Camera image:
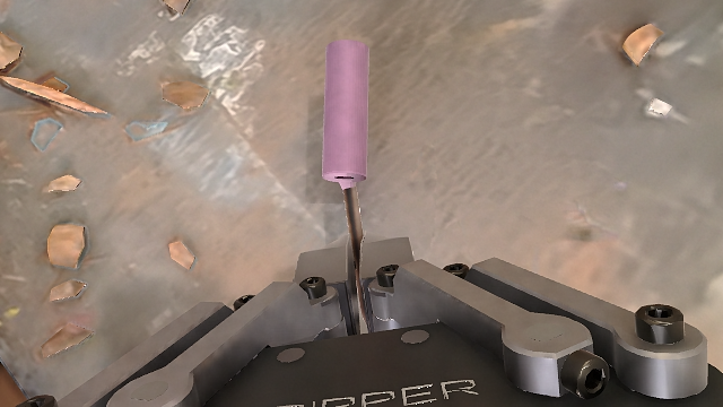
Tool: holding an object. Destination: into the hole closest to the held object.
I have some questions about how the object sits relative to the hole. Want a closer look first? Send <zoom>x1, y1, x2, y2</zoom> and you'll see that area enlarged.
<zoom>300, 150, 420, 270</zoom>
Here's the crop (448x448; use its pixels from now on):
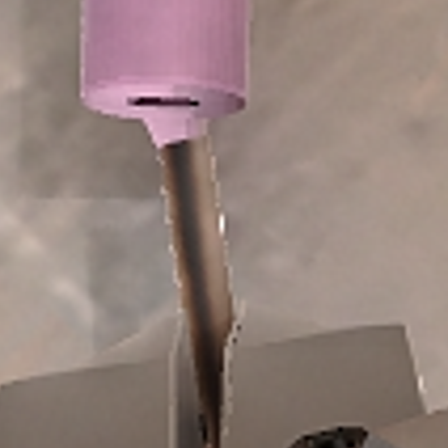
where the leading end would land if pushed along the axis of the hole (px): [184, 103]
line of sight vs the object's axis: 77°
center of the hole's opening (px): [164, 102]
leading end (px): [183, 140]
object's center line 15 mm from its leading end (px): [210, 311]
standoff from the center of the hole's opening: 3.3 mm
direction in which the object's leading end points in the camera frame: [-0.16, -0.97, 0.20]

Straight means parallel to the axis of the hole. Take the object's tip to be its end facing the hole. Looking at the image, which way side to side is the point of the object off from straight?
Left

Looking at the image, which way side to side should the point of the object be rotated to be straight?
Right
